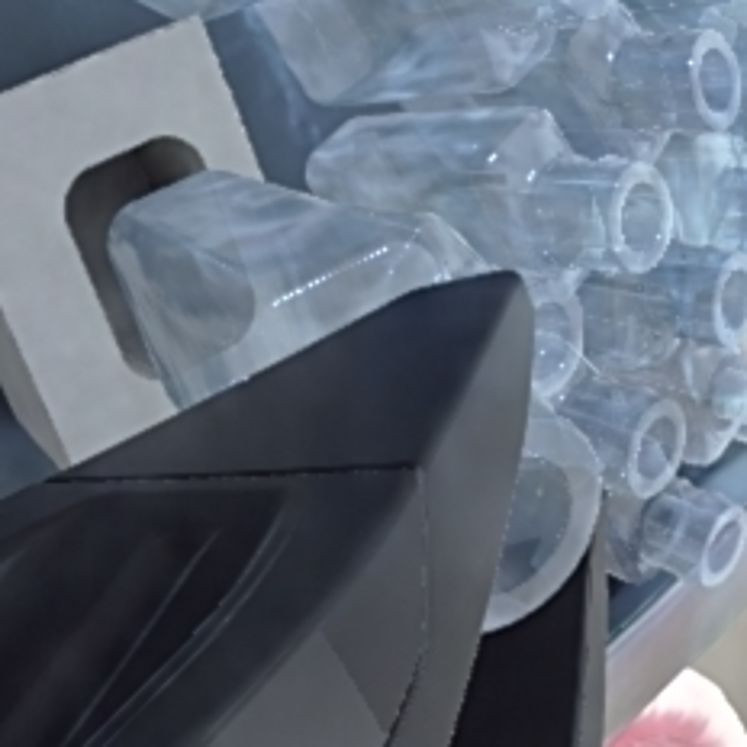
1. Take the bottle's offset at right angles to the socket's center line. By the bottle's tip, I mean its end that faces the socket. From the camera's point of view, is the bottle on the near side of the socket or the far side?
The far side.
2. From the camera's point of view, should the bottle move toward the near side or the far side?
Toward the near side.
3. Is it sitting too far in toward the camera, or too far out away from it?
Too far out away from it
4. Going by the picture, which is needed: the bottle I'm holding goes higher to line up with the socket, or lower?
higher
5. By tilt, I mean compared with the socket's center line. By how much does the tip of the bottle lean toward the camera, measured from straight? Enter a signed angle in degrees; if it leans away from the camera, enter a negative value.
-6°
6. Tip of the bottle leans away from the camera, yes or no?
Yes
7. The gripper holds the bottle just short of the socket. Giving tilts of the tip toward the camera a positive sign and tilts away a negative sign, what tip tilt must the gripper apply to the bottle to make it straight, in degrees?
+6°
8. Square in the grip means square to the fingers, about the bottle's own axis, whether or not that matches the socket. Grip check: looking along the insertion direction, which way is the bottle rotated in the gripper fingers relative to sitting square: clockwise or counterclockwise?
Clockwise
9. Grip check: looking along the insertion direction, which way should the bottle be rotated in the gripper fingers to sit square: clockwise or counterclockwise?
Counterclockwise
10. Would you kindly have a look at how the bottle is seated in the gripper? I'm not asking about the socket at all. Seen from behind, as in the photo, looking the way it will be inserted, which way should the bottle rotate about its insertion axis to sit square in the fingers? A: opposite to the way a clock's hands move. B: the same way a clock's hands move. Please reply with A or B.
A
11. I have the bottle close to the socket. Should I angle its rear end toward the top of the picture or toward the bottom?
Top
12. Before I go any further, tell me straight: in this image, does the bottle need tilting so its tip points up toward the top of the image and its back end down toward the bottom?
No
